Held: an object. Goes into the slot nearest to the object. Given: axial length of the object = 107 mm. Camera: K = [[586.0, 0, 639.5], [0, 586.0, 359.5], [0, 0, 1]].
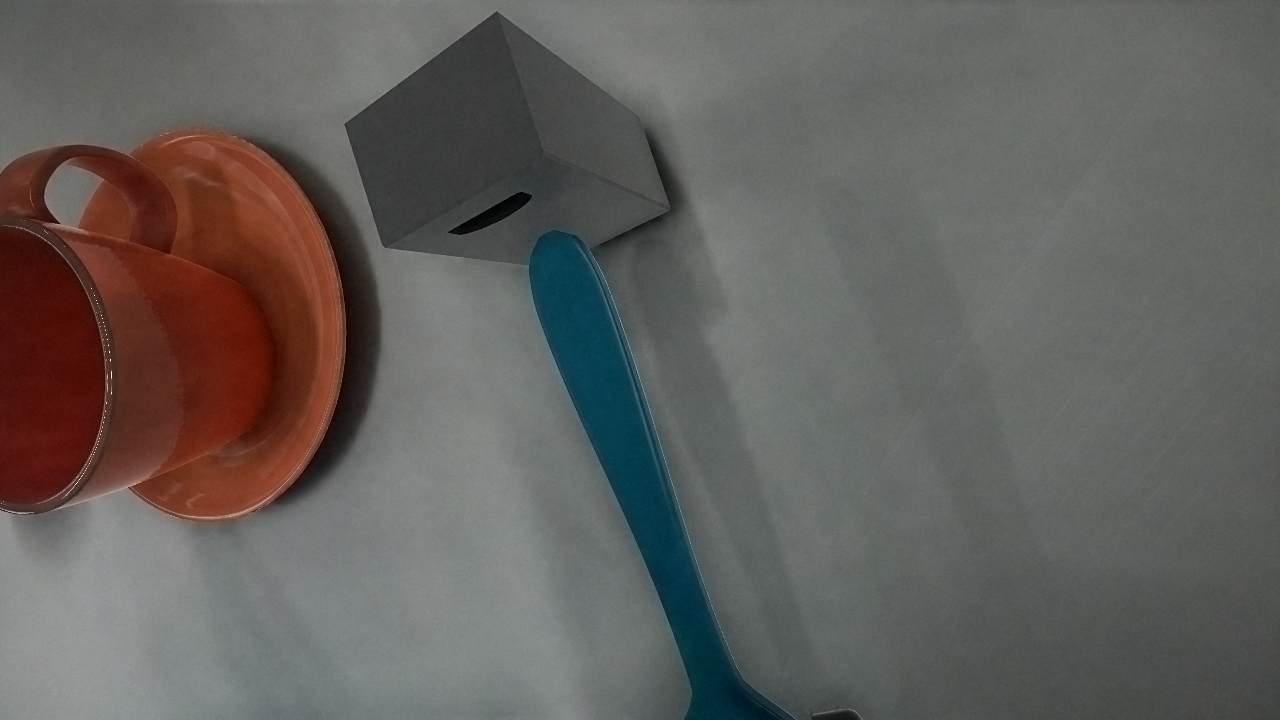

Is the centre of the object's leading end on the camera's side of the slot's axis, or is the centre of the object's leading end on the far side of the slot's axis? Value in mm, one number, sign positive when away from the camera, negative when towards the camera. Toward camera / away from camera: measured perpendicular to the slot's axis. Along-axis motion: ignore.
3.1
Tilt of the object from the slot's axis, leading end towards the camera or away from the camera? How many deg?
Towards, 0.9 deg
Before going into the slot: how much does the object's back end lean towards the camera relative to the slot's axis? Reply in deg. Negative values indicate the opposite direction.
-0.9
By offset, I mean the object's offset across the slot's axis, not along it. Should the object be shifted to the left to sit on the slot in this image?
Yes
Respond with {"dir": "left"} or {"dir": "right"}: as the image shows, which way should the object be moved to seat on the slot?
{"dir": "left"}
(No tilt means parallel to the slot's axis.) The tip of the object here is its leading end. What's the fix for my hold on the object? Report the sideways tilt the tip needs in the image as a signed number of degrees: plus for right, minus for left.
3.5°
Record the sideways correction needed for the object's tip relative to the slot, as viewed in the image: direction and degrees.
Right, 3.5°
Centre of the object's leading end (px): (548,234)
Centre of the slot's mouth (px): (493,215)
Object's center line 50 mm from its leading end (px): (669,535)
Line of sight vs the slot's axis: 69.2 deg
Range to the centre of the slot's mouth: 9.3 cm
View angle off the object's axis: 73.3 deg
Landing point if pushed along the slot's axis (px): (540,209)
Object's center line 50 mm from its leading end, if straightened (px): (651,543)
